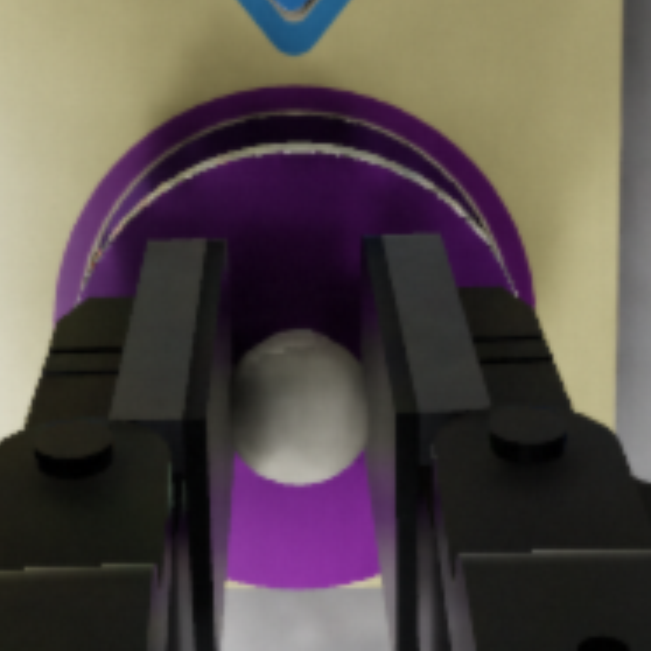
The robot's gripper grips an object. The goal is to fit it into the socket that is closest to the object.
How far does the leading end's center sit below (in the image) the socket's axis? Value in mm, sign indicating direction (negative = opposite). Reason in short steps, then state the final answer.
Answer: Leading end at [298, 364], socket at [295, 325]
Gap along the axis ≈ 16.5 mm
Pushed straight in, it lands at [298, 321]
Its miss has a component of 3.6 px up in the image
Scale that way ≈ 9.62 px/mm
Offset = 3.6 / 9.62 = 0.4 mm
=> -0.4
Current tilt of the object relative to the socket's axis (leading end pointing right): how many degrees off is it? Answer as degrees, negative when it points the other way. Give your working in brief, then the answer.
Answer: Leading end at [298, 364]
10 mm back along its center line: [298, 404]
If it were straight, that would be at [298, 394]
The difference has a component of 0.4 px right
At about 11.48 px/mm, that's 0.4 / 11.48 = 0.0 mm
Its rear end leans asin(0.0 / 10) = 0° that way
=> 0
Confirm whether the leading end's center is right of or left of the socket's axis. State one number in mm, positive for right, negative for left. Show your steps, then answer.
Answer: Leading end at [298, 364], socket at [295, 325]
Gap along the axis ≈ 16.5 mm
Pushed straight in, it lands at [298, 321]
Its miss has a component of 3.4 px right
Scale that way ≈ 9.84 px/mm
Offset = 3.4 / 9.84 = 0.3 mm
=> 0.3
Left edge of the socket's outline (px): [80, 326]
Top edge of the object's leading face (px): [297, 141]
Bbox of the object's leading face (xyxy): [69, 142, 524, 574]
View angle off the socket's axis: 14 deg
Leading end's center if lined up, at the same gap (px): [294, 368]
